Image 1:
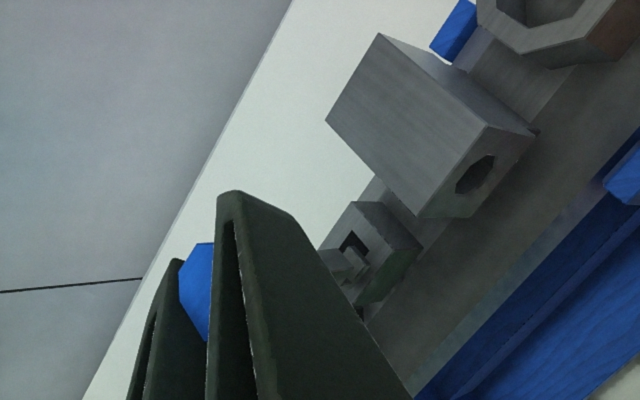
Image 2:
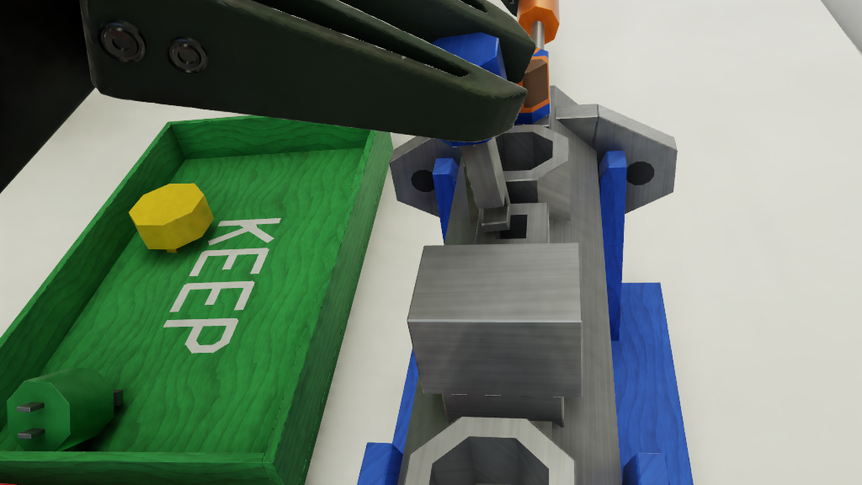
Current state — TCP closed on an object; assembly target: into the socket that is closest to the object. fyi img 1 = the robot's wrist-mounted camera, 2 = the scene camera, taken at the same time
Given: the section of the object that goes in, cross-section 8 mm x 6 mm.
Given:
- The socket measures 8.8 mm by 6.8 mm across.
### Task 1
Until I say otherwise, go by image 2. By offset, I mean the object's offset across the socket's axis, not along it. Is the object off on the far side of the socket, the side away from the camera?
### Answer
Yes
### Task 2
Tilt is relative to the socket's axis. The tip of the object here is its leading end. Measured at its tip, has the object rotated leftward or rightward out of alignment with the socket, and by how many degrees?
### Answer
Rightward, 6°
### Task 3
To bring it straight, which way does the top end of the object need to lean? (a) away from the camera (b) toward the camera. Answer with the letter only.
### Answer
a
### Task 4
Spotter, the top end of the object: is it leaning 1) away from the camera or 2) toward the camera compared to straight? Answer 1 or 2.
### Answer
2
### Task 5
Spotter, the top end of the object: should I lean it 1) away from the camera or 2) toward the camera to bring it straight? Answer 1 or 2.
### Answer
1
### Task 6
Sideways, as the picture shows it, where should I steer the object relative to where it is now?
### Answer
Further right
